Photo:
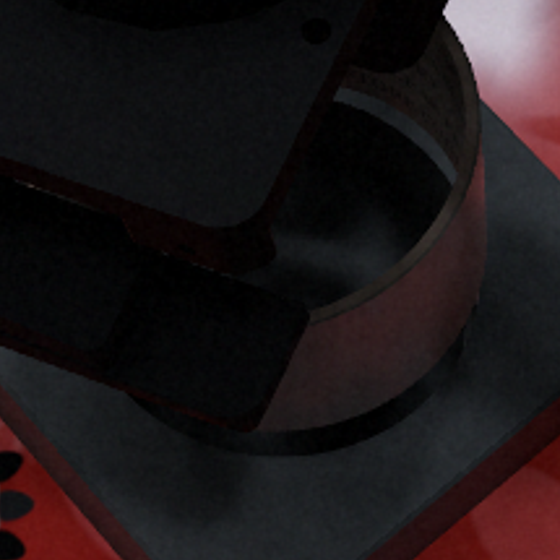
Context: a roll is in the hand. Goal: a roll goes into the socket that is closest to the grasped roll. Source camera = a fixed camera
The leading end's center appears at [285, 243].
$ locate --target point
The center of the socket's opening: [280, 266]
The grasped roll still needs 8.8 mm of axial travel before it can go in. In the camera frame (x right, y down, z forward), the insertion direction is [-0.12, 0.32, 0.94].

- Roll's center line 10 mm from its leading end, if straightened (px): [286, 221]
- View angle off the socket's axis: 25°
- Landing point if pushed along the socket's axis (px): [285, 262]
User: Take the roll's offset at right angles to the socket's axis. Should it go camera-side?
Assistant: Yes.
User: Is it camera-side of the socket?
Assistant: No.
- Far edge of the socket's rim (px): [284, 91]
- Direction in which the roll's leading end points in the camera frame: [0.03, 0.34, 0.94]
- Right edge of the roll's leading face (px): [486, 236]
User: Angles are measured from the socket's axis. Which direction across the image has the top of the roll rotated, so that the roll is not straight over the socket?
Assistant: Left
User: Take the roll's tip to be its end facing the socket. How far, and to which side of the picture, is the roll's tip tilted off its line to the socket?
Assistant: 9° to the right
